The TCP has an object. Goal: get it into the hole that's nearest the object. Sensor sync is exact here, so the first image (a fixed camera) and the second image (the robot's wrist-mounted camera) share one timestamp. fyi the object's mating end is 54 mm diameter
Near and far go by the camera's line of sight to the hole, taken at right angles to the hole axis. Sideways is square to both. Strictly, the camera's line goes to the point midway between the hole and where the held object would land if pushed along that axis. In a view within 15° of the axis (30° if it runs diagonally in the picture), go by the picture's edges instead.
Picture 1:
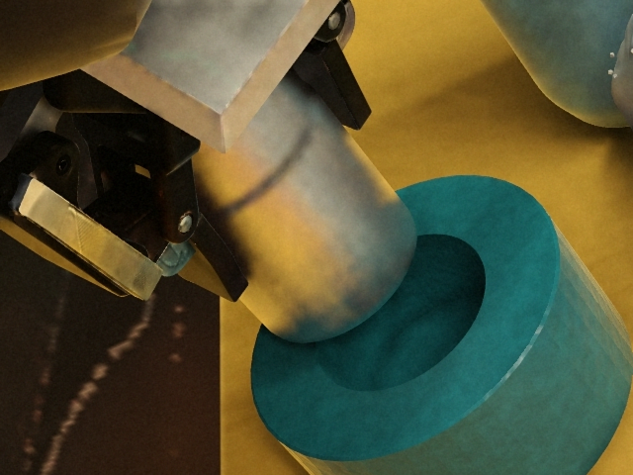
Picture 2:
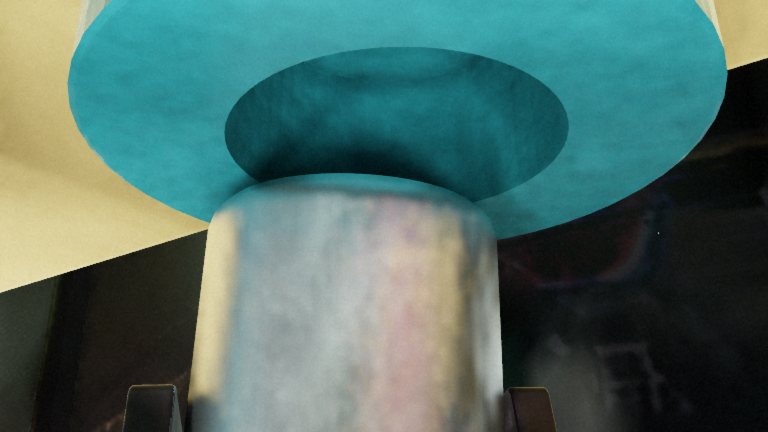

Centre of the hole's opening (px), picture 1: (399, 310)
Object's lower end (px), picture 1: (346, 278)
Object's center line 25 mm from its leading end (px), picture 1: (298, 223)
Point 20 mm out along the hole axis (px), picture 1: (363, 267)
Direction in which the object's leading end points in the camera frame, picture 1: [0.56, 0.64, 0.53]
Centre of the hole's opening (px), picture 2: (396, 146)
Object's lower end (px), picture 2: (354, 214)
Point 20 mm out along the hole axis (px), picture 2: (398, 263)
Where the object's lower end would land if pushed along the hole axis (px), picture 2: (354, 203)
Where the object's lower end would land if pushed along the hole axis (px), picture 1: (350, 283)

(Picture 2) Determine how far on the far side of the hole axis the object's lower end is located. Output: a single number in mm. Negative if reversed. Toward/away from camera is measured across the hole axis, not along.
22.9

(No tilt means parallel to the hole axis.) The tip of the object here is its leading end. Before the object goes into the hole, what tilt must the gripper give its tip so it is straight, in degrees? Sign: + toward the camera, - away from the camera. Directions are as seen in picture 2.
-5°

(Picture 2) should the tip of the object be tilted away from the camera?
yes

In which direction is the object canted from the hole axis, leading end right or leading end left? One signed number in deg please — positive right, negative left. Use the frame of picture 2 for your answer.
2

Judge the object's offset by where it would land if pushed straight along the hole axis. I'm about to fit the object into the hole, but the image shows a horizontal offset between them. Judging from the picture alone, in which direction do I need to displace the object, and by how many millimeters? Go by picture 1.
Right, 5.6 mm.

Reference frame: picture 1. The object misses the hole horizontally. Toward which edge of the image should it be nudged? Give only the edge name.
right

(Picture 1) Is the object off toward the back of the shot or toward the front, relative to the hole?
Toward the back
